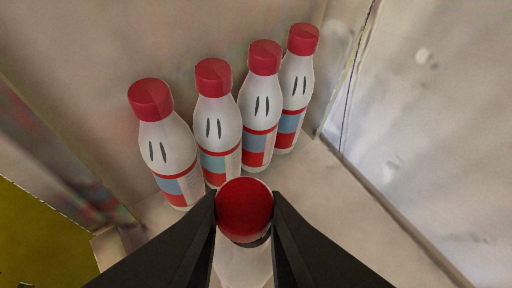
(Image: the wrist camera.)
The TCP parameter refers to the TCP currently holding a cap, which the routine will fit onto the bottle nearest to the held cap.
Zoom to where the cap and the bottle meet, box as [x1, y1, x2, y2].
[160, 150, 290, 280]
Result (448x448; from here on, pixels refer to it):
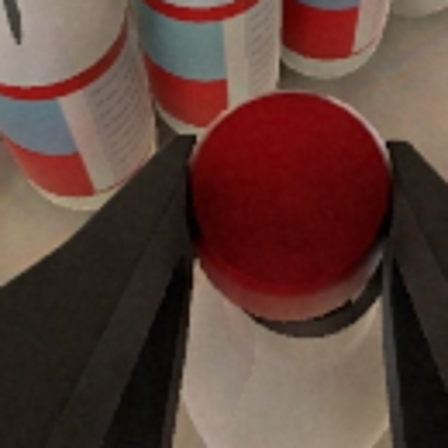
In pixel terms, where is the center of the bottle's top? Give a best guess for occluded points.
[306, 250]
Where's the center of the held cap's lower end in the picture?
[289, 217]
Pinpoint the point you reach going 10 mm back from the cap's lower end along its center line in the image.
[290, 194]
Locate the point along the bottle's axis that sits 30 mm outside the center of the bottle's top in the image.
[318, 154]
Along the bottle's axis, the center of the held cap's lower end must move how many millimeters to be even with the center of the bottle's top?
2 mm
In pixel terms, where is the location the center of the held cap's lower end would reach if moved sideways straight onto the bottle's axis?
[306, 246]
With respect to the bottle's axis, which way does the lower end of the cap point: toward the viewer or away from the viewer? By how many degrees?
away, 5 degrees
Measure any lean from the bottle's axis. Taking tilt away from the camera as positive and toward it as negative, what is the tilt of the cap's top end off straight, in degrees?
-5°
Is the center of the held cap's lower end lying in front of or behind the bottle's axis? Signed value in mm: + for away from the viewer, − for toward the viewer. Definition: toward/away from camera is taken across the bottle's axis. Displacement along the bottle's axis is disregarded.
+4
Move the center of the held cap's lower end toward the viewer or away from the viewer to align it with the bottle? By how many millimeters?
toward, 4 mm
